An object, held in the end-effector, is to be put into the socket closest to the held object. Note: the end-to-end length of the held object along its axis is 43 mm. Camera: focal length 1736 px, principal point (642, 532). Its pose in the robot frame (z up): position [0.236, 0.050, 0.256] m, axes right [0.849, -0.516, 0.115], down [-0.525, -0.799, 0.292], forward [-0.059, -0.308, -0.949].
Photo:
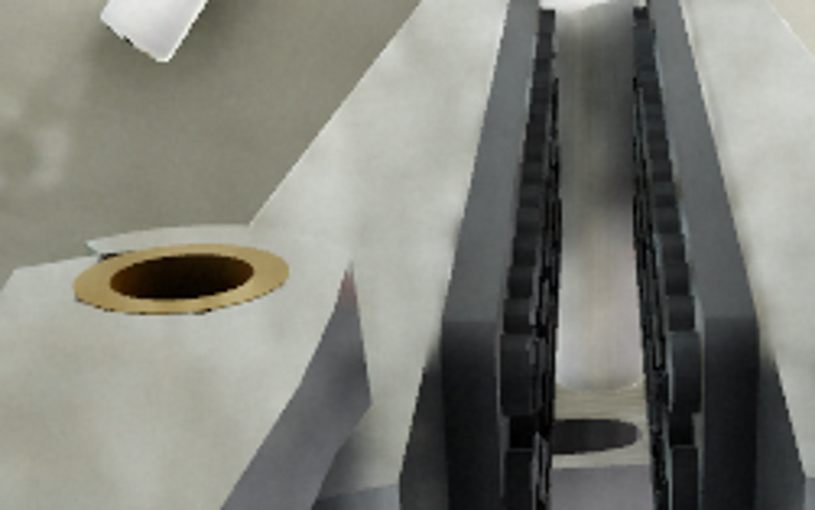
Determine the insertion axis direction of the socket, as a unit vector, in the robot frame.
[-0.49, -0.87, 0.00]
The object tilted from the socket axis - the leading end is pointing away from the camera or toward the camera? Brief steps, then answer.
If it were straight, the object would be seen about 78° from end-on
It's seen about 58° from end-on
Its back end leans 78 - 58 = 20° toward the camera, so its leading end points away from the camera
Final answer: away
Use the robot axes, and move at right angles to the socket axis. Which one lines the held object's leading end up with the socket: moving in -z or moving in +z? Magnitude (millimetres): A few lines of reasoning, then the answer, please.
Move right ≈ -3.8 mm, along [0.87, -0.48, 0.07]
Move away from the camera ≈ -7.2 mm, along [0.06, -0.03, -1.00]
z: -3.8 × 0.07 + -7.2 × -1.0 = 6.9 mm
Final answer: +z, 6.9 mm
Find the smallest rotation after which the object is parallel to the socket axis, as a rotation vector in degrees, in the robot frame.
[-17, 10, -1]
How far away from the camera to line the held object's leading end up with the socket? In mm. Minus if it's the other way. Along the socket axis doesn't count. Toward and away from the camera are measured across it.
-7.2
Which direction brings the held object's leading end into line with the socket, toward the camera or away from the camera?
toward
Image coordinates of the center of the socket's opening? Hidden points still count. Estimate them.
(556, 437)
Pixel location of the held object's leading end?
(601, 375)
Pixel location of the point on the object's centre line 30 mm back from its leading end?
(589, 17)
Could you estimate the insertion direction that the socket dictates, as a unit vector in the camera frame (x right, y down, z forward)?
[0.04, 0.95, 0.30]
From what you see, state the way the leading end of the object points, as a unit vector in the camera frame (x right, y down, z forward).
[0.01, 0.80, 0.60]
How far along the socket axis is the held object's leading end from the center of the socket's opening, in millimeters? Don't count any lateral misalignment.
3.2 mm
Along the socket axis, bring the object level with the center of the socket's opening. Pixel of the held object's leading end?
(603, 413)
